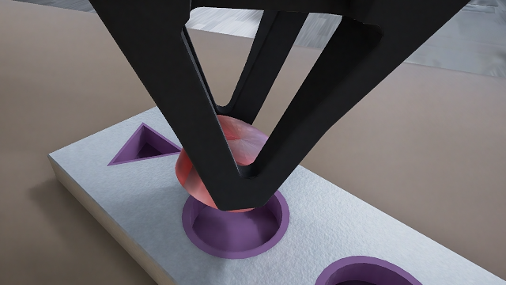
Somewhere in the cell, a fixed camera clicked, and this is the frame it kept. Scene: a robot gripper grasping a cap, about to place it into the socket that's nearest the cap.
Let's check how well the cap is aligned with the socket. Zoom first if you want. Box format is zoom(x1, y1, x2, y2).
zoom(130, 95, 320, 285)
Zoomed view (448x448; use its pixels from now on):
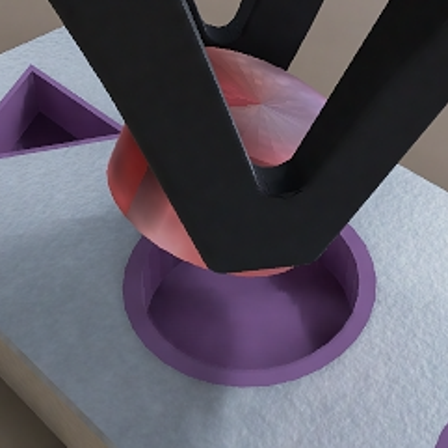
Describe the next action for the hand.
Swing the cap's upper end 22° left and 9° towards the camera, pivoting on its leading end. Move the cap 6 mm right and 4 mm towards the camera. Then slide it straight in.
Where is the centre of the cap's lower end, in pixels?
(213, 197)
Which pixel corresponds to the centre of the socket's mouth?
(251, 274)
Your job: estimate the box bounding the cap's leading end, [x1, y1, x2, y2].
[107, 131, 311, 276]
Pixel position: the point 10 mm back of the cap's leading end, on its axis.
(240, 143)
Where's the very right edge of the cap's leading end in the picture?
(313, 231)
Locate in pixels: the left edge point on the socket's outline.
(139, 275)
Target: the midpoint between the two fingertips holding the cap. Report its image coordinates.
(236, 182)
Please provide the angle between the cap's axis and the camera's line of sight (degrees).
57
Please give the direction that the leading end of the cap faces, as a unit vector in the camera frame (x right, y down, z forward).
[-0.42, 0.81, 0.42]
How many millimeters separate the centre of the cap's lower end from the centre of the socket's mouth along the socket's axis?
12 mm
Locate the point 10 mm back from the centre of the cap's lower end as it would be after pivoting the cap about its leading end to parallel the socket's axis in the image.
(213, 145)
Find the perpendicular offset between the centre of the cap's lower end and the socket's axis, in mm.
7
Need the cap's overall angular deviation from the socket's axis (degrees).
24
